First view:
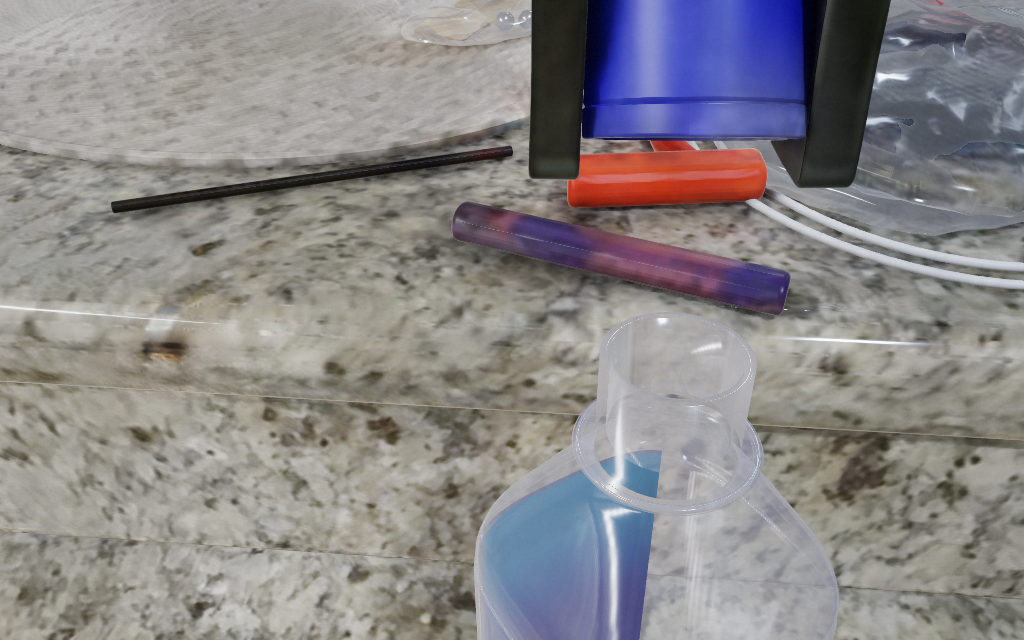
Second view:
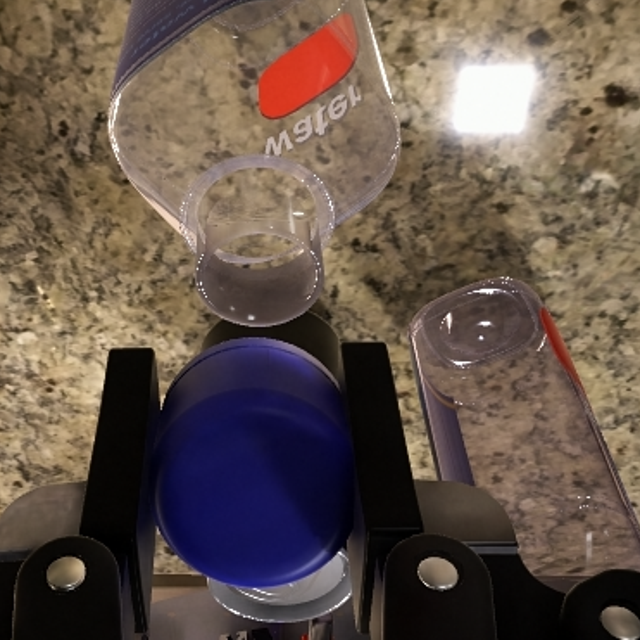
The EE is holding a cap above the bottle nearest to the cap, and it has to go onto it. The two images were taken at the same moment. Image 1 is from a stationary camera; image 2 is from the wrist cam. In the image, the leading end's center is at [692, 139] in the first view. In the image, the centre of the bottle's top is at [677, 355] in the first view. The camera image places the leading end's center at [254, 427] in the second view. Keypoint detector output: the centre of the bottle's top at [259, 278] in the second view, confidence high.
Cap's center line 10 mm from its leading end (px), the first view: [695, 64]
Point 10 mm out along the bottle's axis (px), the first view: [683, 305]
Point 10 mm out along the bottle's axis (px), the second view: [260, 313]
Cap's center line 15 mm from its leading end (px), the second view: [254, 470]
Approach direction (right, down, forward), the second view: [0.02, -0.60, 0.80]
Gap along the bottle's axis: 37.6 mm
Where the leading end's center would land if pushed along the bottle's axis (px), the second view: [250, 277]
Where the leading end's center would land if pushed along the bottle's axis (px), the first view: [666, 353]
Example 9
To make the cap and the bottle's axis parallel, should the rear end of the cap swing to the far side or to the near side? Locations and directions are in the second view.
Far side
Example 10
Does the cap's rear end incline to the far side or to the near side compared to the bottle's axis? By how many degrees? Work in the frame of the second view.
25 degrees to the near side
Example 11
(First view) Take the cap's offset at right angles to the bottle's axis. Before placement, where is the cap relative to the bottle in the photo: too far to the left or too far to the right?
It's too far to the left.
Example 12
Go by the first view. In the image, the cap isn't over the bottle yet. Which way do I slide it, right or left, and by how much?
Right, 1.8 mm
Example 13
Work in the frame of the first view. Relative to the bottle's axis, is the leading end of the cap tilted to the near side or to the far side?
Near side
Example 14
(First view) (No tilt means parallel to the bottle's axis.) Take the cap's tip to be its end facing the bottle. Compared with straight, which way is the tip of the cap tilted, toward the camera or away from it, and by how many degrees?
Toward the camera, 25°
